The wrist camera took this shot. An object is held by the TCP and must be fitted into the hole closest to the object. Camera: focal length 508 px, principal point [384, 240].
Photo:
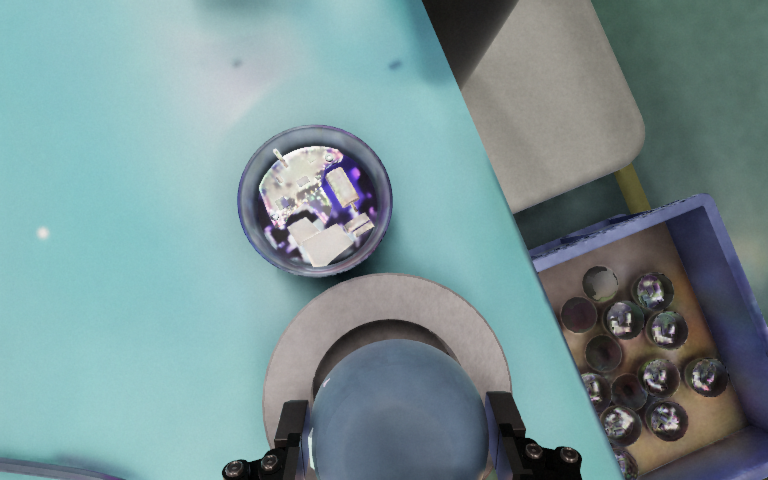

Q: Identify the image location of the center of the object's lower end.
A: [398, 427]

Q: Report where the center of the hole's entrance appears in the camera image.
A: [390, 399]

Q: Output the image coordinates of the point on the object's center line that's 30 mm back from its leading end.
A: [401, 458]

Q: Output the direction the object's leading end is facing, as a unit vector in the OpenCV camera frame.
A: [-0.01, 0.07, 1.00]

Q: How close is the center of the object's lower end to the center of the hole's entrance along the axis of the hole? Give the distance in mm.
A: Hard to tell when looking along the axis: roughly 12 to 35 mm. A side view would help.

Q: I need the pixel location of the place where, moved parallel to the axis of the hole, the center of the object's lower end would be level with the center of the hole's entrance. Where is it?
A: [391, 409]

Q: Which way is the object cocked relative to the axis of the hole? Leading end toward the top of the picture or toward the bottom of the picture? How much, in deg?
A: up, 1 deg

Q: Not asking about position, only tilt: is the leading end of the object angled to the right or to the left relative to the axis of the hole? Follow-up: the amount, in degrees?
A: right, 4 deg

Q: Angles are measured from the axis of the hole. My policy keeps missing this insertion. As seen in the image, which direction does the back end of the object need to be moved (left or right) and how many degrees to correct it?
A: Right, 4 degrees

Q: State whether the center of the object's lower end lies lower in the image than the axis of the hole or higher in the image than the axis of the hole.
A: lower

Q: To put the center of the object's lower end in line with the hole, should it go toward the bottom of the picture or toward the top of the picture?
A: up
